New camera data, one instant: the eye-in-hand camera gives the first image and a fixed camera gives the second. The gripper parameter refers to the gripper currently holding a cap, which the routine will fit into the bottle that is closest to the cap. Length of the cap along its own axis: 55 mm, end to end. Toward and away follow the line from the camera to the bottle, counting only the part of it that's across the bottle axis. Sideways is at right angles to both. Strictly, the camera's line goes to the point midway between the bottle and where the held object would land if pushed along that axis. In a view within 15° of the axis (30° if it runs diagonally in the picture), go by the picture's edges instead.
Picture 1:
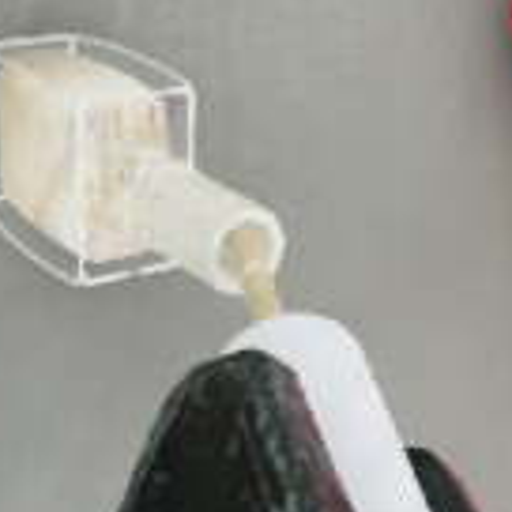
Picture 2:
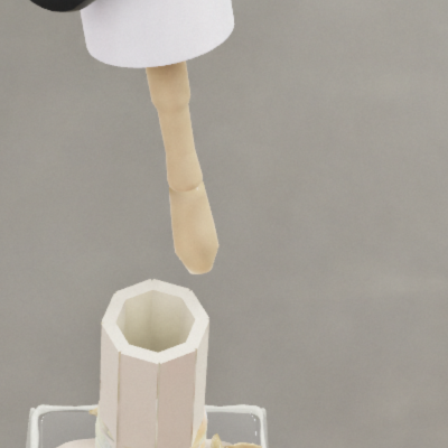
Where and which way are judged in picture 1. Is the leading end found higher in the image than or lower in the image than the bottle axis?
Higher
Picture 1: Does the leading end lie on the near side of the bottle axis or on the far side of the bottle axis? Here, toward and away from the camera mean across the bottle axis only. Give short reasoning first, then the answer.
Picture 1: leading end at (240, 231), bottle at (245, 251)
Picture 2: leading end at (200, 269), bottle at (155, 321)
Let g be the gap along the axis, d the offset away from picture 1's camera, and s the offset downward in picture 1
s ≈ -1.7 mm
In picture 1 it looks -1.7 mm out along the axis: 0.64 g + 0.77 d + 0.01 s = -1.7
In picture 2 it looks 5.5 mm out along the axis: 0.62 g - 0.66 d + 0.43 s = 5.5
Solving: g = 4.1 mm, d = -5.6 mm
Final answer: Near side
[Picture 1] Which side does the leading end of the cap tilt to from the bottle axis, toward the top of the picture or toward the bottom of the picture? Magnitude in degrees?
21° up
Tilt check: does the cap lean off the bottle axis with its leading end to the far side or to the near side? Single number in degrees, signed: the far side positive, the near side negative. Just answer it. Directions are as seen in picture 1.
+13
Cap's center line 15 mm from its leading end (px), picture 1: (264, 306)
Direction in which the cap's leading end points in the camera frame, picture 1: [-0.13, -0.46, 0.88]
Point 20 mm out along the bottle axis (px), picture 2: (160, 197)
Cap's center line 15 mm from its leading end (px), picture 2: (178, 141)
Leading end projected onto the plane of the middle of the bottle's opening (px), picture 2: (199, 294)
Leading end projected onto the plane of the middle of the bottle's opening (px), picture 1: (221, 220)
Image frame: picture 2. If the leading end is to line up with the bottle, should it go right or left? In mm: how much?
4.4 mm left
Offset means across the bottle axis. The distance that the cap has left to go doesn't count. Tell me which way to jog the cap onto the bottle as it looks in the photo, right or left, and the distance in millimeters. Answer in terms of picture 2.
Left, 4.4 millimeters
